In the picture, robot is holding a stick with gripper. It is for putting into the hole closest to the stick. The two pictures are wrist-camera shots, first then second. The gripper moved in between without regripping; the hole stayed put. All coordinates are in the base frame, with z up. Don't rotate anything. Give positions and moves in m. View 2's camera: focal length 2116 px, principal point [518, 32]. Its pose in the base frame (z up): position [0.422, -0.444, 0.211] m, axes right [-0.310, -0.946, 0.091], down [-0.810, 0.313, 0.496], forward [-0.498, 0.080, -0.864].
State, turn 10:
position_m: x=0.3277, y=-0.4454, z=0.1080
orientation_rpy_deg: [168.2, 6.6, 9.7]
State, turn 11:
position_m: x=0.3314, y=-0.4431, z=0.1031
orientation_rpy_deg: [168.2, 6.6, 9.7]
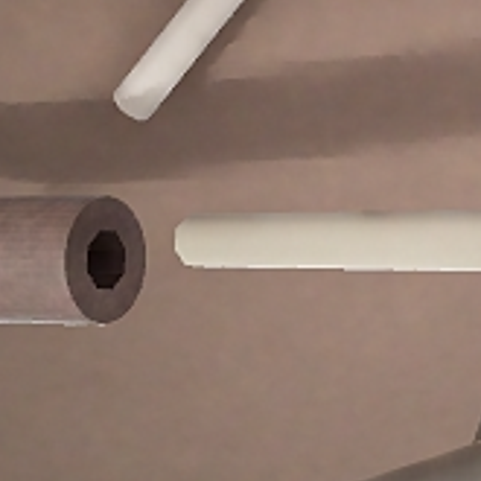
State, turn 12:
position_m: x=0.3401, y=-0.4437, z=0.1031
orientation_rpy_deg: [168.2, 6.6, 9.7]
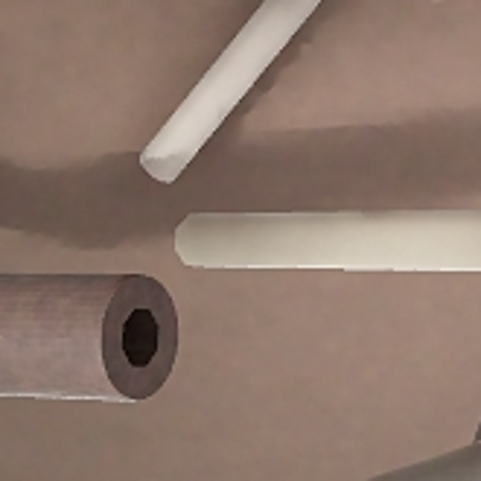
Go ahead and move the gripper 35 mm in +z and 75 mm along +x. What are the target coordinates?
x=0.4151, y=-0.4437, z=0.1381
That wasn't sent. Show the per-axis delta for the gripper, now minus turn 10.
x=0.0124, y=0.0017, z=-0.0049
